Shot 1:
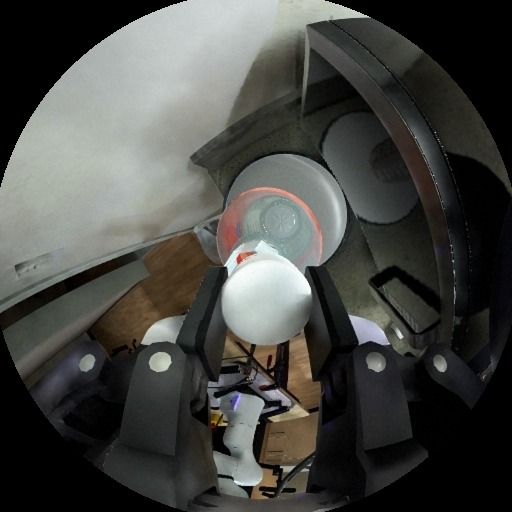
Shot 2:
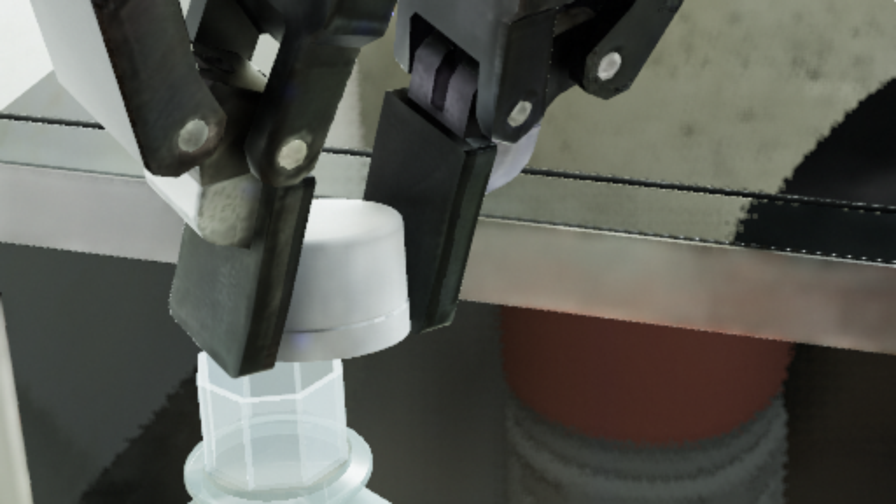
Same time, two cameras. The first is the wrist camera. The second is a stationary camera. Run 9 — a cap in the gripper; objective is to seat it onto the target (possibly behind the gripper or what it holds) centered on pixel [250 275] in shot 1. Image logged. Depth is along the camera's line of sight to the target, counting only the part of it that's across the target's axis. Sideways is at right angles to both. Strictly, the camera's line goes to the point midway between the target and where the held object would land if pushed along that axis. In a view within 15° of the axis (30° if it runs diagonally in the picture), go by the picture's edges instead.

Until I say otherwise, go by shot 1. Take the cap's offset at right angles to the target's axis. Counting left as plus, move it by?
8.3 mm
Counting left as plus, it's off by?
-8.3 mm
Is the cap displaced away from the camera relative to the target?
Yes
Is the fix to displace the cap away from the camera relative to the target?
No
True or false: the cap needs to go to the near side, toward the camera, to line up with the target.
True
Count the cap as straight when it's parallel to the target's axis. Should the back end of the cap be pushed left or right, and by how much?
Left, 3°
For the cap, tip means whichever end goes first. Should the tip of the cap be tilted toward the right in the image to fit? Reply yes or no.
yes
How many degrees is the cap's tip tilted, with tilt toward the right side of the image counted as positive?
-3°
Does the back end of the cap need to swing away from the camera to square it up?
Yes
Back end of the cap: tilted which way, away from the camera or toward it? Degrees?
Toward the camera, 12°
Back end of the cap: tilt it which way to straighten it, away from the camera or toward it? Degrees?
Away from the camera, 12°
